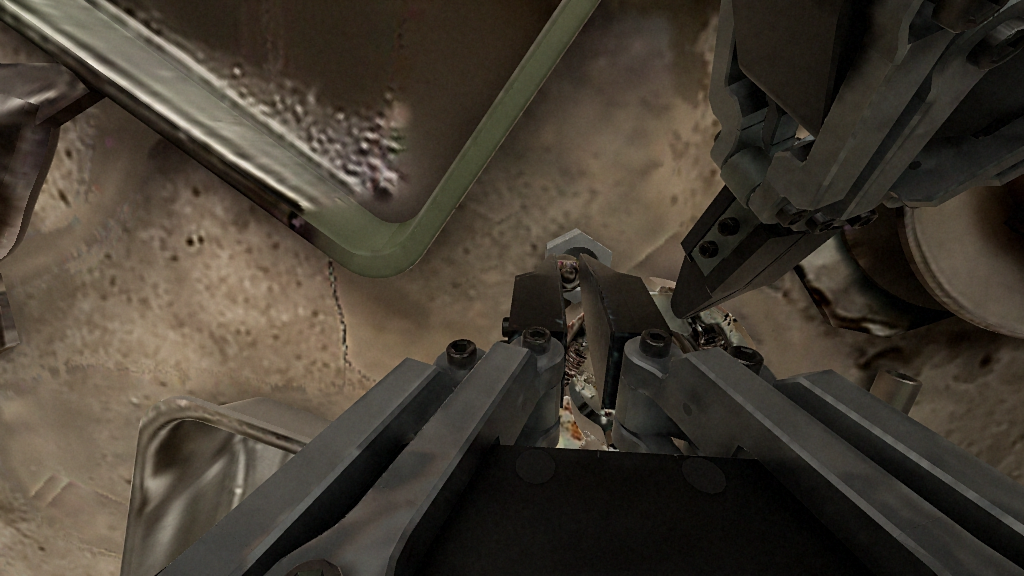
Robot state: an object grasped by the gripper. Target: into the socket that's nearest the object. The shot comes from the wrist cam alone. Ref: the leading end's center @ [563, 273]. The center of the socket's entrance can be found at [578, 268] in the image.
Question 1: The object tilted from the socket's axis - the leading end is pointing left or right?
Left
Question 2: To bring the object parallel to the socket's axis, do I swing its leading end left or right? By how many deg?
Right, 4.3 degrees
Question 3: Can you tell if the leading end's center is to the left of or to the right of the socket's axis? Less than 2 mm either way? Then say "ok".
Left
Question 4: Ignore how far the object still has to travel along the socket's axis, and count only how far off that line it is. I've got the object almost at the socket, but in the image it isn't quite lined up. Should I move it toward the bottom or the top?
bottom
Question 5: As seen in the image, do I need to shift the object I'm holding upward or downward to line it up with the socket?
downward
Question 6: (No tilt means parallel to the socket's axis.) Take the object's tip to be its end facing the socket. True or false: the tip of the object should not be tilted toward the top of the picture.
False
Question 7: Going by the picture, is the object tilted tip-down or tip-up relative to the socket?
tip-down
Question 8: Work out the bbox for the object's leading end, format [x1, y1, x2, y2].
[544, 254, 583, 293]
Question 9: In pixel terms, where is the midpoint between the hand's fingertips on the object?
[566, 259]
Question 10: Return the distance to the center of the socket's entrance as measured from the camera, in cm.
15.9 cm
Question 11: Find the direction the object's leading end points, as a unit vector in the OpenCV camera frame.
[-0.02, -0.12, 0.99]
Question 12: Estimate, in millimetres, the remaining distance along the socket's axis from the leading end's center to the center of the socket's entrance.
Unclear when looking along the axis: roughly 17 to 34 mm. A look from the side would help.
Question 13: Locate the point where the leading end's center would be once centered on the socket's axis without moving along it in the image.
[583, 278]
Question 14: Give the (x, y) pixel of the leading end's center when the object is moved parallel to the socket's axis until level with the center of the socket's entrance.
[560, 265]
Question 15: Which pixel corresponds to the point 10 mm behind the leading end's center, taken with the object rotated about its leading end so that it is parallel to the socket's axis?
[565, 279]
